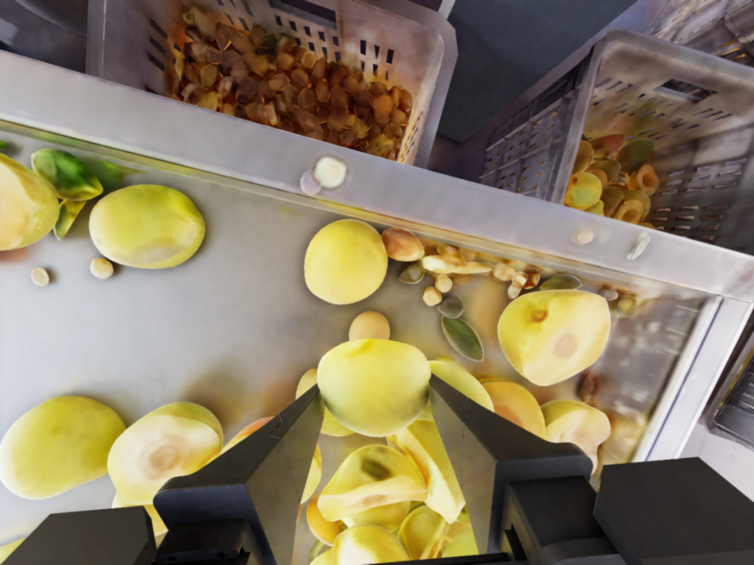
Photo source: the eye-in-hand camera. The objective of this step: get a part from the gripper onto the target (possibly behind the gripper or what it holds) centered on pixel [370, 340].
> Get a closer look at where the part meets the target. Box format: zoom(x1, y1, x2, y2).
zoom(290, 310, 440, 460)
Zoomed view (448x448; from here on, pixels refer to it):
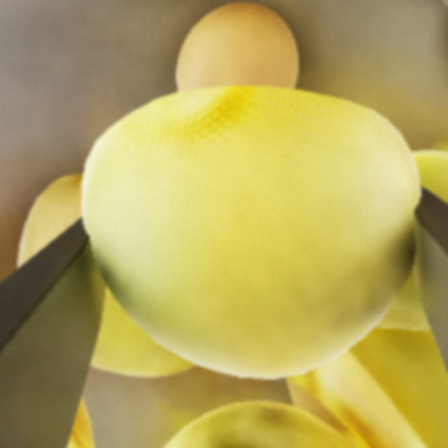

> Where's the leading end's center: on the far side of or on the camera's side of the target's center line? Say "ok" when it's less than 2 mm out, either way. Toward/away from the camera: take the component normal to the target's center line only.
far side

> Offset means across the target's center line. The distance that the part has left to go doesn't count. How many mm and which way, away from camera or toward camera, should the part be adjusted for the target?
7 mm toward the camera.

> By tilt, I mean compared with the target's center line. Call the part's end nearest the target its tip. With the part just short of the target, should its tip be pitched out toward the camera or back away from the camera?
Back away from the camera

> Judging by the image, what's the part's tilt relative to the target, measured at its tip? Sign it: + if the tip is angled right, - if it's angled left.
6°

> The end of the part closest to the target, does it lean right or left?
It leans right.
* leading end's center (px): [249, 193]
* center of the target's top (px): [242, 90]
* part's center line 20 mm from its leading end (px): [253, 287]
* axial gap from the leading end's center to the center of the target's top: 33 mm
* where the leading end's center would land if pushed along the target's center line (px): [236, 118]
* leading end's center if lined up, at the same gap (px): [256, 159]
